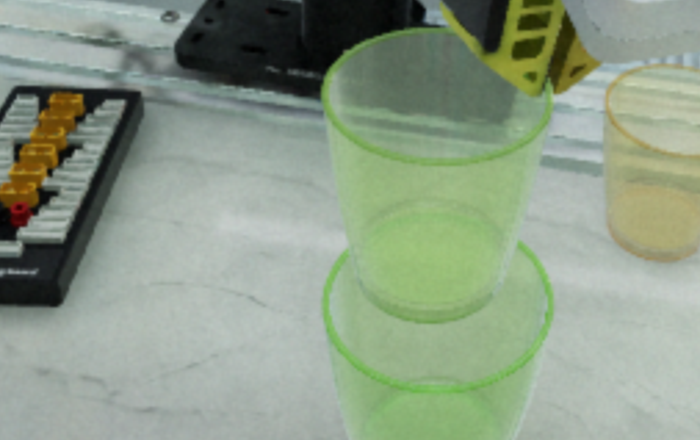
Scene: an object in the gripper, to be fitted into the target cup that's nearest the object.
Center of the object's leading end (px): [430, 268]
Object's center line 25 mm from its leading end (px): [433, 216]
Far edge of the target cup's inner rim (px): [442, 217]
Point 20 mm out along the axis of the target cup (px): [441, 254]
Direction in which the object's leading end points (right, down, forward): [-0.09, 0.84, 0.53]
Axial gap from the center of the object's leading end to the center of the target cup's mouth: 9 mm
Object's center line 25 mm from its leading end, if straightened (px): [432, 217]
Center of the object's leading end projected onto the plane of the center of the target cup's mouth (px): [430, 285]

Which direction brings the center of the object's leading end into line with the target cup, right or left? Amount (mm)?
4 mm right

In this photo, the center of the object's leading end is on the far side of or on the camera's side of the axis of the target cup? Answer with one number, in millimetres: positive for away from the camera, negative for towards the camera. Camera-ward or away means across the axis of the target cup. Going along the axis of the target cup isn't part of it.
+4
